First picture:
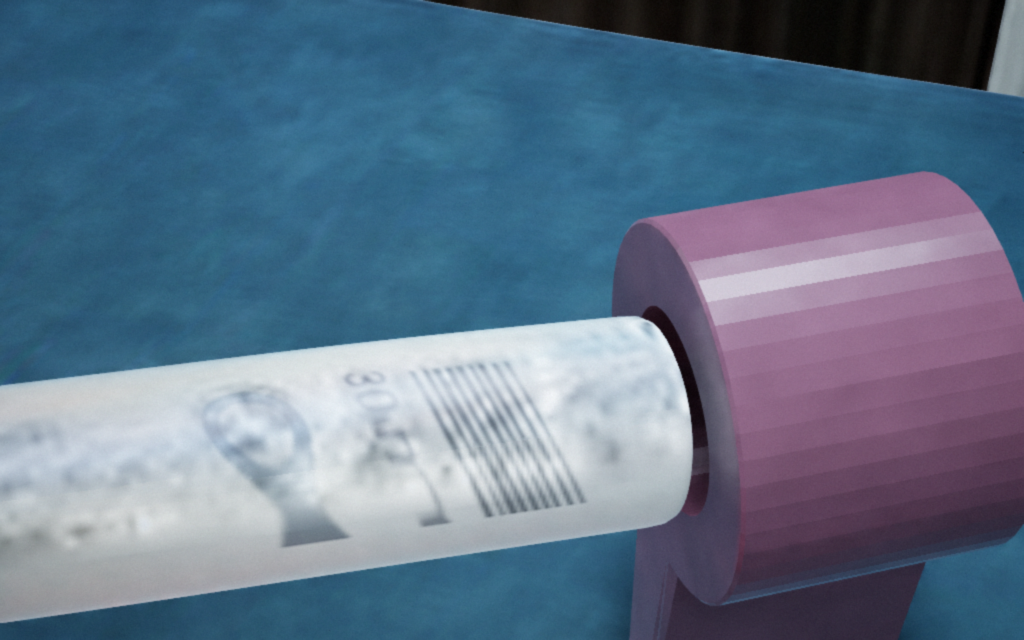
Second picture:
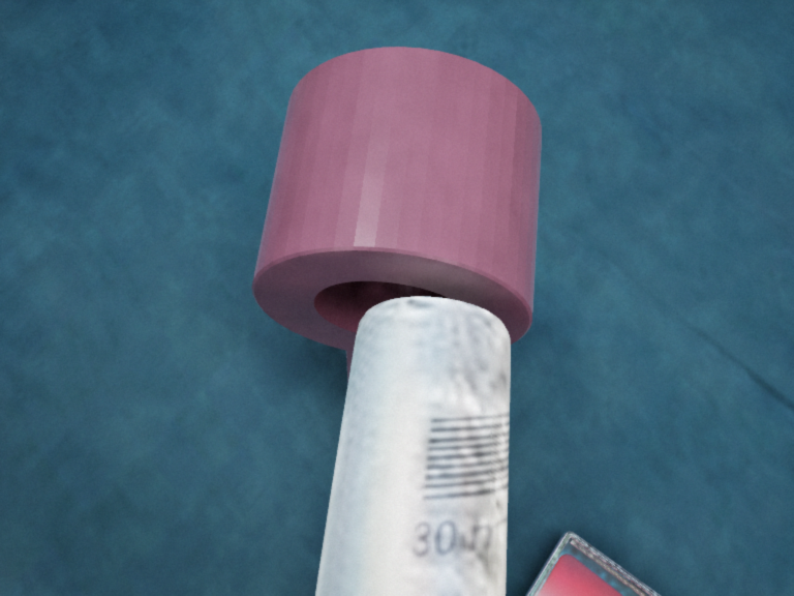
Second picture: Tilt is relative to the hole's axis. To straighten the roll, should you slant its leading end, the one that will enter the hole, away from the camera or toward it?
toward
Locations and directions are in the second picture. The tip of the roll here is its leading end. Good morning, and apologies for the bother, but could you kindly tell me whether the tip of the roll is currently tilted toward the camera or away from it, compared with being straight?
Away
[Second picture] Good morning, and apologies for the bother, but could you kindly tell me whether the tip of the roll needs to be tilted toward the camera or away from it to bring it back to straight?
Toward
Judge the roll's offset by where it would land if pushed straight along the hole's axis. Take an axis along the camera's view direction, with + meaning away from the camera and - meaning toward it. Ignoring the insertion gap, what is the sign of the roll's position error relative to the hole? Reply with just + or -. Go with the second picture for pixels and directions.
-
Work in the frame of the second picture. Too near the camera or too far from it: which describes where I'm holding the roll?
Too near the camera.
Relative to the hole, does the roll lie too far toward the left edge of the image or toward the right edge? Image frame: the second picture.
It lies too far toward the right edge.
